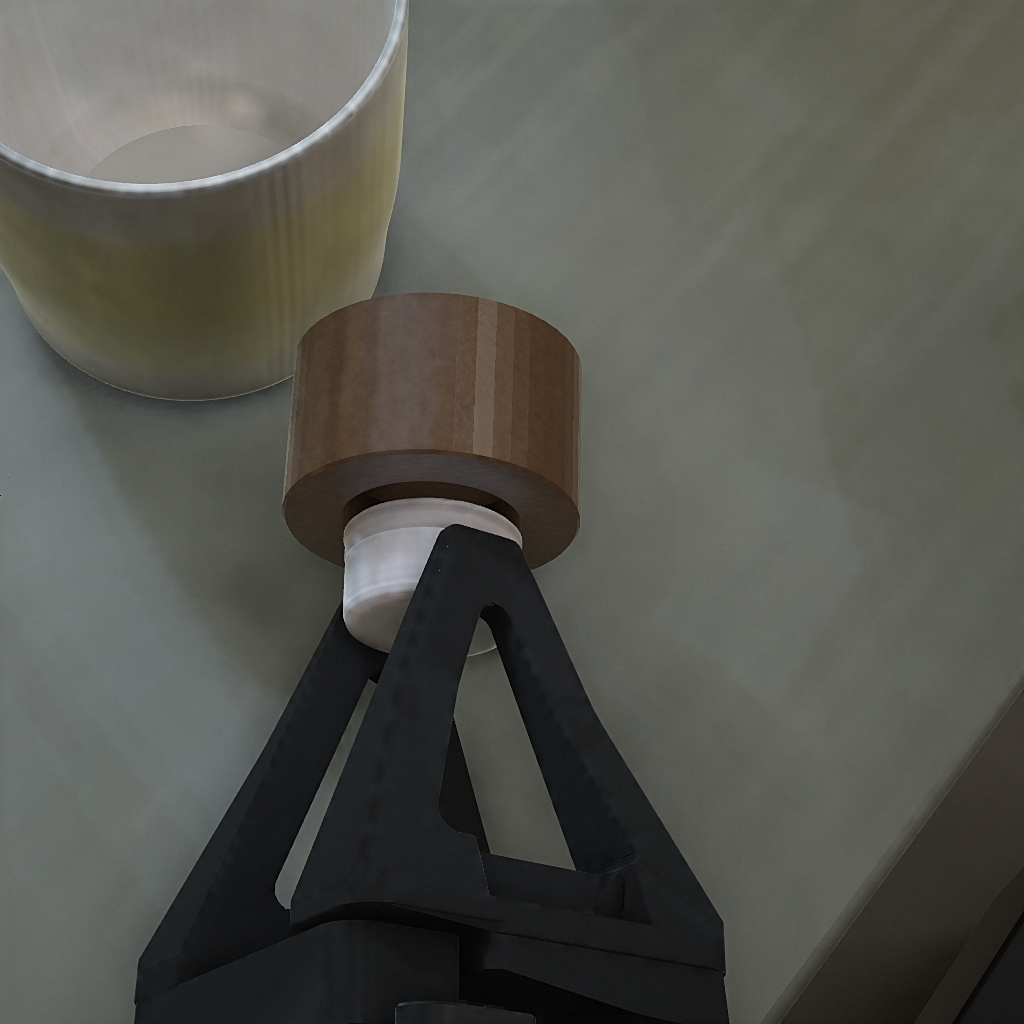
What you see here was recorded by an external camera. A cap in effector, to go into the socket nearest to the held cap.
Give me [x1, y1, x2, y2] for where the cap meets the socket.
[260, 360, 570, 670]
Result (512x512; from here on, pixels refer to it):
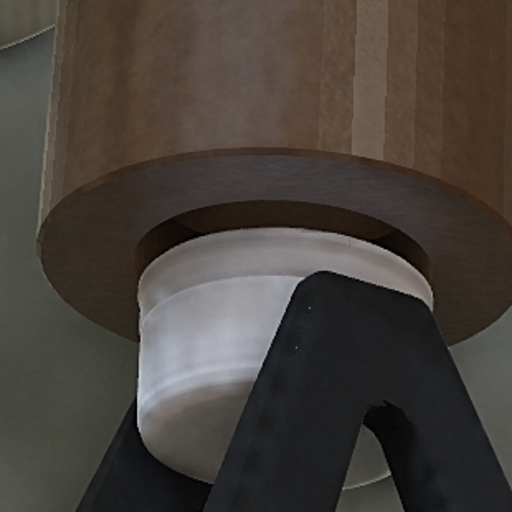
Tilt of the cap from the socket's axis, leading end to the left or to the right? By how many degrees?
0.0 degrees
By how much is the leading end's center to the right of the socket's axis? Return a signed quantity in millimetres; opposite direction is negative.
0.5
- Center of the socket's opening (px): (282,269)
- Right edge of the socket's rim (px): (432,276)
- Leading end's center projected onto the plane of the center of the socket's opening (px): (287,268)
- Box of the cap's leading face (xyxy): [138, 225, 433, 355]
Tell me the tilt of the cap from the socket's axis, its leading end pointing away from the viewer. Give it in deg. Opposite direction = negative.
0.4
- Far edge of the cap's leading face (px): (282,355)
